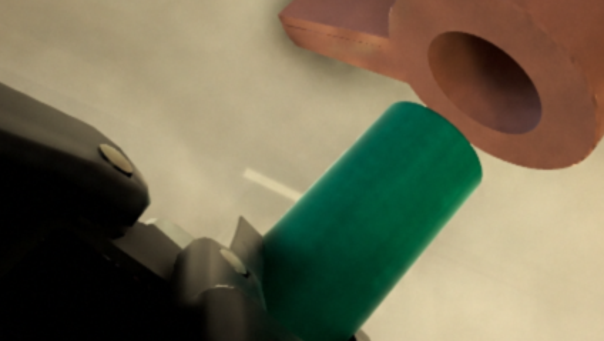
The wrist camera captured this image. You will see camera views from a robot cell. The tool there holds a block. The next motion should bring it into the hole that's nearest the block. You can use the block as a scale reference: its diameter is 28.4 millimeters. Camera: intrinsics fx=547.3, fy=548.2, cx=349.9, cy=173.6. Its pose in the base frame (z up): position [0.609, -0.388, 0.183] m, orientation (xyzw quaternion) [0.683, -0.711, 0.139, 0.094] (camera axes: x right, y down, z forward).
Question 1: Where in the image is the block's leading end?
[433, 145]
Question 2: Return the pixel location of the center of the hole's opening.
[481, 85]
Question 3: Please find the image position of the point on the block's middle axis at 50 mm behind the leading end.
[289, 305]
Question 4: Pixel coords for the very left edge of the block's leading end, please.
[389, 106]
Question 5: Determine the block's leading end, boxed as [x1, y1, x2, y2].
[387, 99, 484, 188]
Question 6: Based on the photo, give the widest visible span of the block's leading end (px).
120 px
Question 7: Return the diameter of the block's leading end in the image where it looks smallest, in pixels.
55 px
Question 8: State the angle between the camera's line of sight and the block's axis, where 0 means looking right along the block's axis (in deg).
63°
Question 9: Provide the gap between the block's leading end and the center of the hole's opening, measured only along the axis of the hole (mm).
17.5 mm
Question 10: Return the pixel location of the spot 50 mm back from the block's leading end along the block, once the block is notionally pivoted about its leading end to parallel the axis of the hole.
[291, 309]
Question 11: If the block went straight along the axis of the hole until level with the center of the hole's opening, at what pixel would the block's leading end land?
[476, 96]
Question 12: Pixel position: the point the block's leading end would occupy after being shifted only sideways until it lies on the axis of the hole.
[437, 136]
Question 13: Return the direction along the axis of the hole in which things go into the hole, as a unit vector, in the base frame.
[0.69, -0.72, 0.00]
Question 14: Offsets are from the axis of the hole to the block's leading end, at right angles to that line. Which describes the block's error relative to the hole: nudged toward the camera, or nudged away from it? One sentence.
It's nudged away from the camera.
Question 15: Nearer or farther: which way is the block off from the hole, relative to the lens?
Farther
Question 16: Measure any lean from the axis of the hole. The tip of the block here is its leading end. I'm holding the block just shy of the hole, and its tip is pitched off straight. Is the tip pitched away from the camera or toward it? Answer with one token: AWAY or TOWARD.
AWAY
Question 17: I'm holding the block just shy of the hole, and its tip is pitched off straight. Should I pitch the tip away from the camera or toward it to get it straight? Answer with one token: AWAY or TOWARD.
TOWARD
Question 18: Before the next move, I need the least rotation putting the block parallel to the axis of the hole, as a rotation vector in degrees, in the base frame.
[-2, -2, 2]
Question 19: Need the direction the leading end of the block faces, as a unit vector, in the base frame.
[0.67, -0.74, -0.05]
